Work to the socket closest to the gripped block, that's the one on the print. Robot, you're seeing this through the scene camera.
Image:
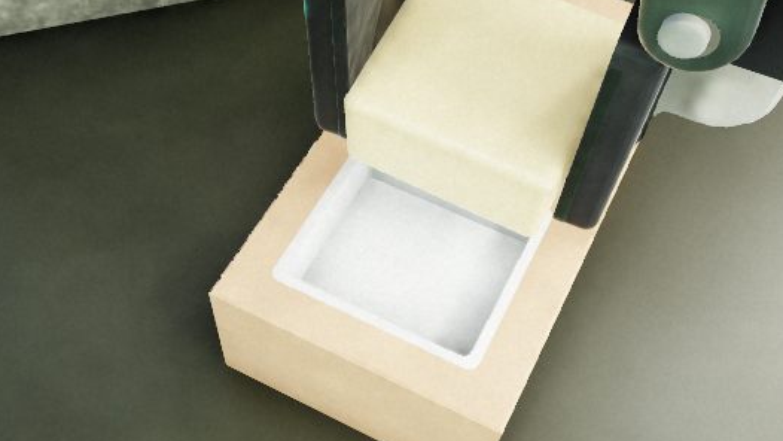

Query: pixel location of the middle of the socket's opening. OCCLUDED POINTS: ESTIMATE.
(415, 243)

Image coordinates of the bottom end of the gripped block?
(478, 124)

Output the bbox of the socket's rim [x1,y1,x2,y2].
[283, 142, 541, 359]

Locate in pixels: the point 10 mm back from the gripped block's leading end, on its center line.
(485, 87)

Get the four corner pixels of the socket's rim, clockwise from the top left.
(369, 142), (541, 214), (468, 359), (283, 272)

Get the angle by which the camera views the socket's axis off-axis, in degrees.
34

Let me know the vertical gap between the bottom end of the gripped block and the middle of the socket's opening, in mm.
17

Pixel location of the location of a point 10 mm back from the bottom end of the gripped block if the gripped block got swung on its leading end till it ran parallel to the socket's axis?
(488, 79)

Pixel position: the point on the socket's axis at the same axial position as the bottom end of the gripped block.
(424, 181)

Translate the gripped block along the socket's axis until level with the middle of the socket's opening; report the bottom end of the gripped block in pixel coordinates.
(464, 189)

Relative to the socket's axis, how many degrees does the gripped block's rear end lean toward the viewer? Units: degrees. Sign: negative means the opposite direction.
+9

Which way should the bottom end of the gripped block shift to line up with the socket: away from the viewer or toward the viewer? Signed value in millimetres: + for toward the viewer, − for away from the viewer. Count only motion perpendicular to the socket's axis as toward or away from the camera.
+13

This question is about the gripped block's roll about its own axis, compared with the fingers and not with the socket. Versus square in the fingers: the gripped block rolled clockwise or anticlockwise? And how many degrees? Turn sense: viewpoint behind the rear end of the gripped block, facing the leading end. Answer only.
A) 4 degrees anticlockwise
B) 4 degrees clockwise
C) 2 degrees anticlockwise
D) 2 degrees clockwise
D

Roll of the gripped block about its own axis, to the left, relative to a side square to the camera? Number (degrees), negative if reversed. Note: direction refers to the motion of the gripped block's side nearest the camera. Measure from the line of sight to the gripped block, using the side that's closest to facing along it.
+16
